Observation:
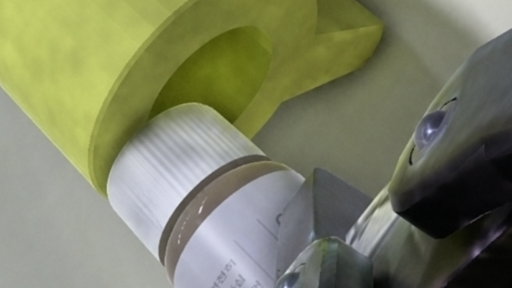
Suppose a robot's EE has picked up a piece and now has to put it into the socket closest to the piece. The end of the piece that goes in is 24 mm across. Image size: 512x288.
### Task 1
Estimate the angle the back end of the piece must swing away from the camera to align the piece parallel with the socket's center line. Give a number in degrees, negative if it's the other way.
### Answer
4
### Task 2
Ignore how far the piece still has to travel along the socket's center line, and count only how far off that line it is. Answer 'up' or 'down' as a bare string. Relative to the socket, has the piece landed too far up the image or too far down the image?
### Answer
down
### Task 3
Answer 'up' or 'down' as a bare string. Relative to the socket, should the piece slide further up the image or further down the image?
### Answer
up
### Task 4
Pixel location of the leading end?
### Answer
(162, 157)
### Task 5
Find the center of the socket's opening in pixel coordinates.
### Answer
(210, 94)
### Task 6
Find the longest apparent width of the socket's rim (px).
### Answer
166
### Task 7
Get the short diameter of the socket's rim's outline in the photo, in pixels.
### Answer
78
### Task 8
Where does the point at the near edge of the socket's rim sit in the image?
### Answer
(182, 62)
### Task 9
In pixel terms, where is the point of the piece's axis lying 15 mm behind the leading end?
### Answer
(226, 222)
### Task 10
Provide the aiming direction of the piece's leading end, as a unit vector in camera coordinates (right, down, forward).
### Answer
[-0.61, -0.63, 0.48]
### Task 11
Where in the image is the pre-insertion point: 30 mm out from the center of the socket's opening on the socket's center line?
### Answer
(353, 229)
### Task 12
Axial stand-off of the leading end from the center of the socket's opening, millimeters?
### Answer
1.7 mm
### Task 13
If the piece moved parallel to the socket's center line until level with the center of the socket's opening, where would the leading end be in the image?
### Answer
(155, 150)
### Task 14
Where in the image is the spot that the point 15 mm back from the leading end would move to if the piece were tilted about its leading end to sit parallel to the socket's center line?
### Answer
(228, 225)
